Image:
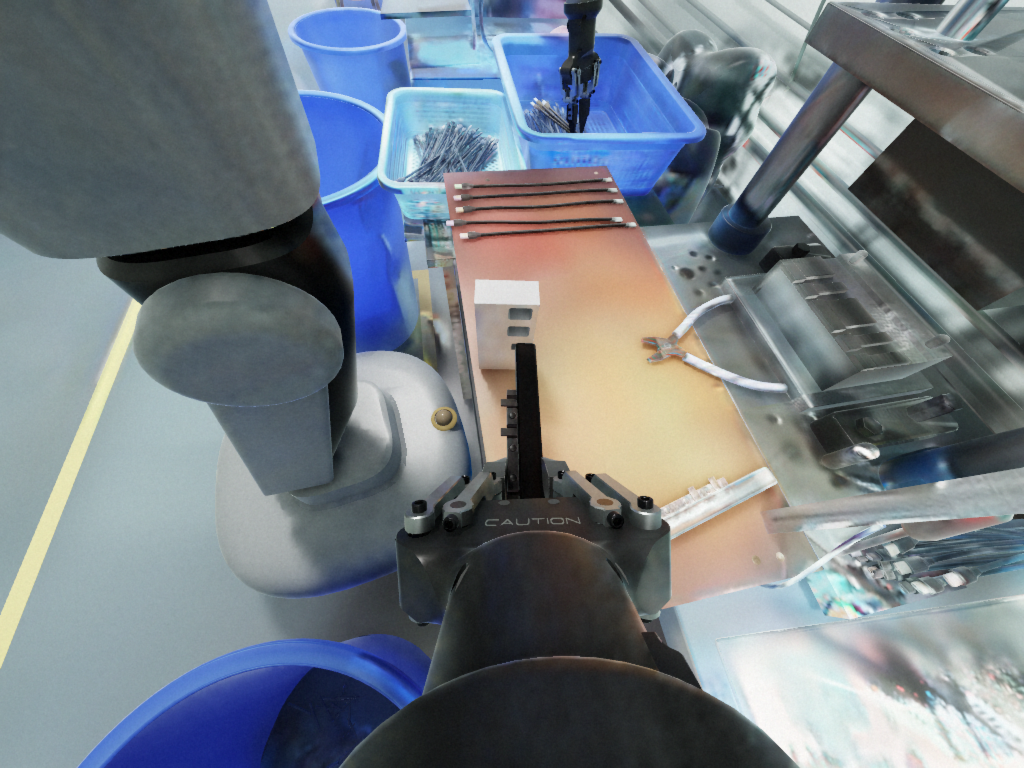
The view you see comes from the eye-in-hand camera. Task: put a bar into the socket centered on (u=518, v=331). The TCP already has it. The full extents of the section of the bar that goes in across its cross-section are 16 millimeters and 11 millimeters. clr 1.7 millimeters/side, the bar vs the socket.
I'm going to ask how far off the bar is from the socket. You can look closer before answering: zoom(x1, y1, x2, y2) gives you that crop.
zoom(460, 300, 580, 420)
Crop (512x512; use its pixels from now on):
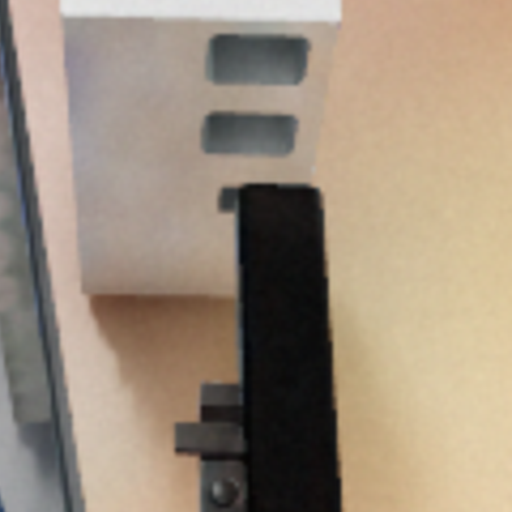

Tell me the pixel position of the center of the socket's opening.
(249, 134)

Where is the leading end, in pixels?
(277, 196)

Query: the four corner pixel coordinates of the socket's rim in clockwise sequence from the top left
(203, 111), (299, 113), (293, 156), (200, 154)

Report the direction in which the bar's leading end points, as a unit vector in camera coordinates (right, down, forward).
[-0.01, -0.85, 0.52]

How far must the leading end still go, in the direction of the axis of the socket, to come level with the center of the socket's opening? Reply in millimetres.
23.1 mm

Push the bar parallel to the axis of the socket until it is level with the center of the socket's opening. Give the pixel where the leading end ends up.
(274, 100)

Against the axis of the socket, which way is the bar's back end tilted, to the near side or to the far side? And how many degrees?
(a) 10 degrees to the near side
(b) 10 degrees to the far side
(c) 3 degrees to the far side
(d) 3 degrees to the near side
d

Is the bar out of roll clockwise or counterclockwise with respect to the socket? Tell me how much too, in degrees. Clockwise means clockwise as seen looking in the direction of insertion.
clockwise, 2 degrees

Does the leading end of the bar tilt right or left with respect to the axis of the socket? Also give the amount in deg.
0 degrees

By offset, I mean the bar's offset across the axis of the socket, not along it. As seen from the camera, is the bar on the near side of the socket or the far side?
near

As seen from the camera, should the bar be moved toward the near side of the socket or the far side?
far
